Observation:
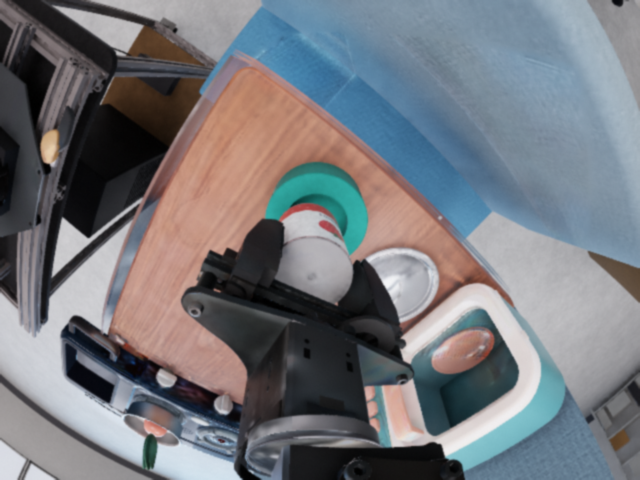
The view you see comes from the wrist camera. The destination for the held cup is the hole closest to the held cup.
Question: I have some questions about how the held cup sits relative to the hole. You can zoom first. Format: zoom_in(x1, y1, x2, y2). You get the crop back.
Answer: zoom_in(240, 190, 390, 340)
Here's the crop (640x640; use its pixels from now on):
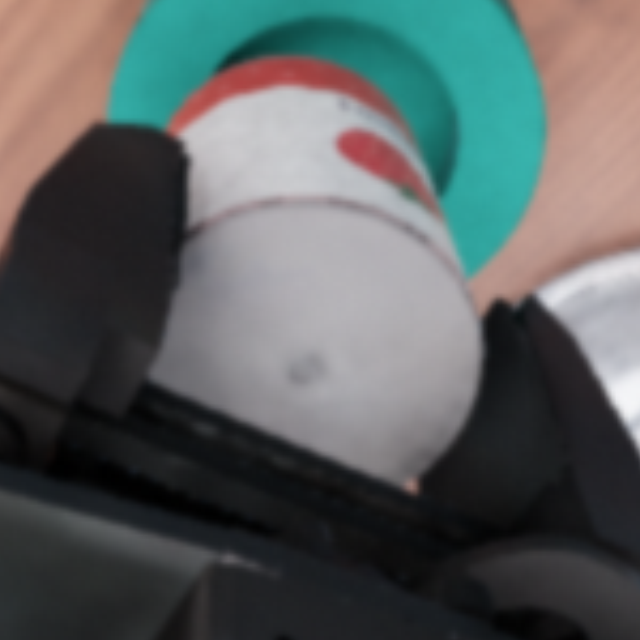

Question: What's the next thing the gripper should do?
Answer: Tilt the held cup's back end 4° left and 4° farther from the camera, pivoting on its leading end. Shift the held cup 6 mm right. Then push it straight in.

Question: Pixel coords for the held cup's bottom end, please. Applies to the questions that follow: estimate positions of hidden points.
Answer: [287, 181]

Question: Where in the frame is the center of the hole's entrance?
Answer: [326, 142]

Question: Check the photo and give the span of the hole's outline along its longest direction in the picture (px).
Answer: 266 px

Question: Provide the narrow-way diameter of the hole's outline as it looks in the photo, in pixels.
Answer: 240 px

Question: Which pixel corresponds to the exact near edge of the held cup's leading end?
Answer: [292, 54]

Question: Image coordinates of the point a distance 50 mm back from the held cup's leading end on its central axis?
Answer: [298, 331]

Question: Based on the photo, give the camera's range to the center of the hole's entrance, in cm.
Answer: 22.2 cm

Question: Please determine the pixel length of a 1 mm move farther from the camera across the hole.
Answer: 5.2

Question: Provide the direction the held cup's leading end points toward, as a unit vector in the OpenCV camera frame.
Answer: [-0.07, -0.40, 0.91]

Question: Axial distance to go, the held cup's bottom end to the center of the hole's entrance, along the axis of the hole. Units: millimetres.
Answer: 17 mm
